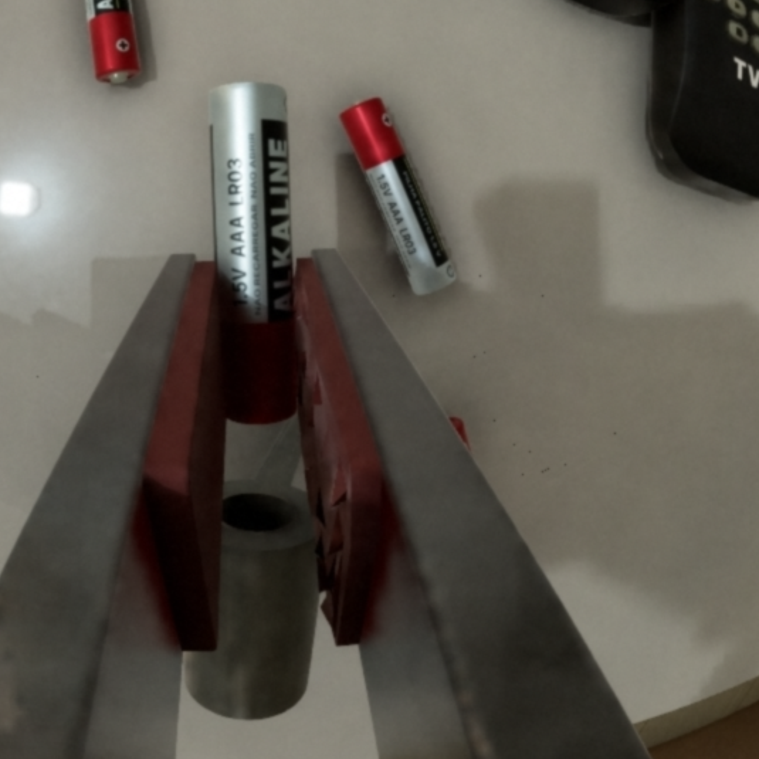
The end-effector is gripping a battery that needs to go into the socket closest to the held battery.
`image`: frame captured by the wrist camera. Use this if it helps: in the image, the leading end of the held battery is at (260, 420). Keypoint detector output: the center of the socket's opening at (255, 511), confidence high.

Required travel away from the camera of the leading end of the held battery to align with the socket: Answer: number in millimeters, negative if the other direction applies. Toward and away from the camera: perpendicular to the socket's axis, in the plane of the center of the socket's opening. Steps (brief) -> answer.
Leading end at (260, 420), socket at (255, 511)
Gap along the axis ≈ 12.8 mm
Pushed straight in, it lands at (255, 501)
Its miss has a component of 9.4 px farther from the camera
Scale that way ≈ 3.35 px/mm
Offset = 9.4 / 3.35 = 2.8 mm
Answer: -2.8
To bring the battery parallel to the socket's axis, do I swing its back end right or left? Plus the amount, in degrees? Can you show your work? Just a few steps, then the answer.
Leading end at (260, 420)
30 mm back along its center line: (251, 197)
If it were straight, that would be at (273, 197)
The difference has a component of 22.4 px left
At about 7.75 px/mm, that's 22.4 / 7.75 = 2.9 mm
Its back end leans asin(2.9 / 30) = 6° that way, so its leading end points right
Answer: 6° right
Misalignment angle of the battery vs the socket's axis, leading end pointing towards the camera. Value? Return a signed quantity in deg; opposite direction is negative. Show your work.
If it were straight, the battery would be seen about 70° from end-on
It's seen about 69° from end-on
Its back end leans 70 - 69 = 1° closer to the camera, so its leading end points farther from the camera
Answer: -1
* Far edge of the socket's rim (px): (256, 493)
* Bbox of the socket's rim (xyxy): [216, 493, 294, 531]
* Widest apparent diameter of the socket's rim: 79 px
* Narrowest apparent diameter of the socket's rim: 38 px
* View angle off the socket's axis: 60°
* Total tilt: 6°
